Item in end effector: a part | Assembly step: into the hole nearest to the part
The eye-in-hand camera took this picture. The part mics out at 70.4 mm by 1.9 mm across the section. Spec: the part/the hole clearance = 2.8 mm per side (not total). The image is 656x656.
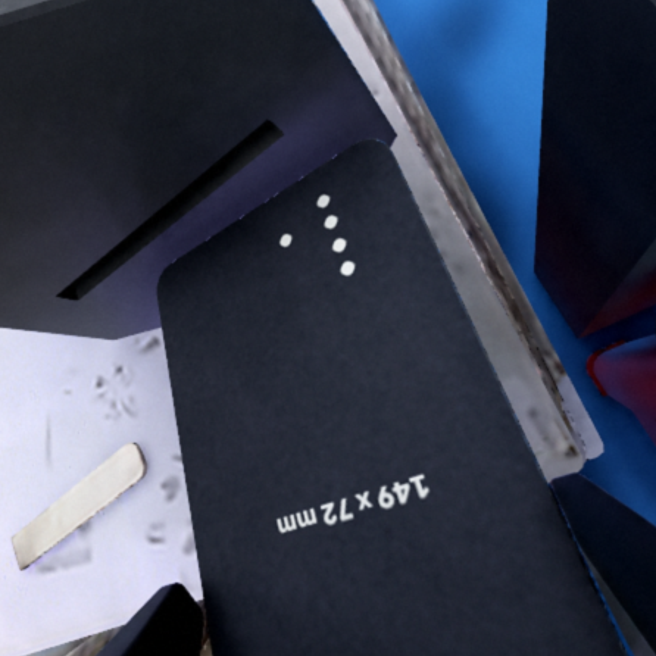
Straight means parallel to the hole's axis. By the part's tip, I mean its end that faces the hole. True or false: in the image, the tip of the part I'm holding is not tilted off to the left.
True
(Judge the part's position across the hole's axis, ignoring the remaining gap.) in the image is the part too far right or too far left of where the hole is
too far right
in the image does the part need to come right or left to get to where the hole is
left
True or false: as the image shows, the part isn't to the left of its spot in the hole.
True
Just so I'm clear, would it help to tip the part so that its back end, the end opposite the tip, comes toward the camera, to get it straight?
No
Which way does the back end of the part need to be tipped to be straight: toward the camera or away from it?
The back end needs to be tipped away from the camera.
